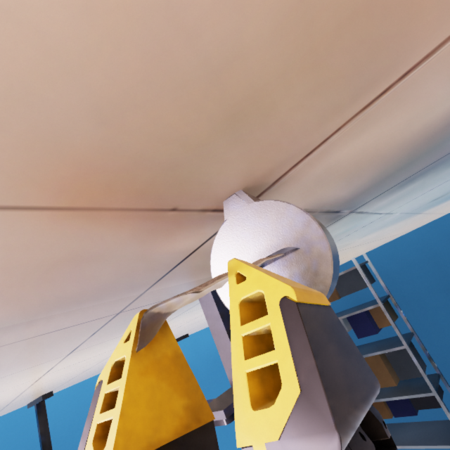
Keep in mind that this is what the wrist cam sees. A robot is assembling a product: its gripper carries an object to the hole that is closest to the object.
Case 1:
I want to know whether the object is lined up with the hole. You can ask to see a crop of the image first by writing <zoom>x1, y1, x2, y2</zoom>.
<zoom>80, 160, 340, 420</zoom>
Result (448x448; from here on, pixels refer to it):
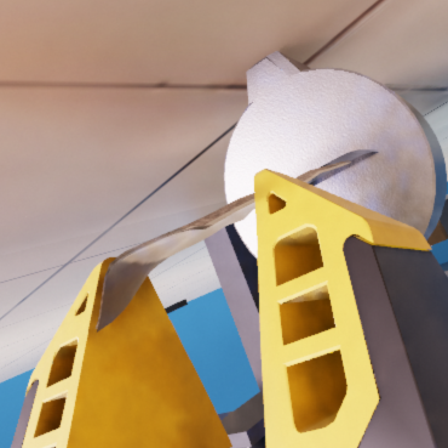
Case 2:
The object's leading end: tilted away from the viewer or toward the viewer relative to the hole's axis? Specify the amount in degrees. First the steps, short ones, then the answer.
Leading end at (292, 187)
50 mm back along its center line: (240, 213)
If it were straight, that would be at (231, 192)
The difference has a component of 6.7 px toward the viewer
At about 2.6 px/mm, that's 6.7 / 2.6 = 2.6 mm
Its rear end leans asin(2.6 / 50) = 3° that way, so its leading end points away from the viewer
Answer: away, 3 degrees
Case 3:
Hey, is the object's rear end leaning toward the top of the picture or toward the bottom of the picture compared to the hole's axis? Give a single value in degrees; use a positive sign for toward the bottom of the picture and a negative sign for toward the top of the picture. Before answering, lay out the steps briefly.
Leading end at (292, 187)
50 mm back along its center line: (240, 213)
If it were straight, that would be at (231, 192)
The difference has a component of 21.3 px toward the bottom of the picture
At about 3.1 px/mm, that's 21.3 / 3.1 = 6.9 mm
Its rear end leans asin(6.9 / 50) = 8° that way, so its leading end points toward the top of the picture
Answer: 8
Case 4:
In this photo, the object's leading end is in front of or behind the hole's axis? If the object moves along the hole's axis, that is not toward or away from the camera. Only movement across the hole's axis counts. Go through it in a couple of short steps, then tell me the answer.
Leading end at (292, 187), hole at (316, 176)
Gap along the axis ≈ 8.6 mm
Pushed straight in, it lands at (300, 186)
Its miss has a component of 17.0 px away from the viewer
Scale that way ≈ 2.12 px/mm
Offset = 17.0 / 2.12 = 8.0 mm
Answer: behind
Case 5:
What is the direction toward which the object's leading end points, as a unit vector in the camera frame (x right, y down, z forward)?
[0.43, -0.02, 0.90]
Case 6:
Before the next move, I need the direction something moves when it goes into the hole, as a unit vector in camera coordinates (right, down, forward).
[0.49, 0.11, 0.87]
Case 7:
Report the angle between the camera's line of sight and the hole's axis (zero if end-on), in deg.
21 degrees
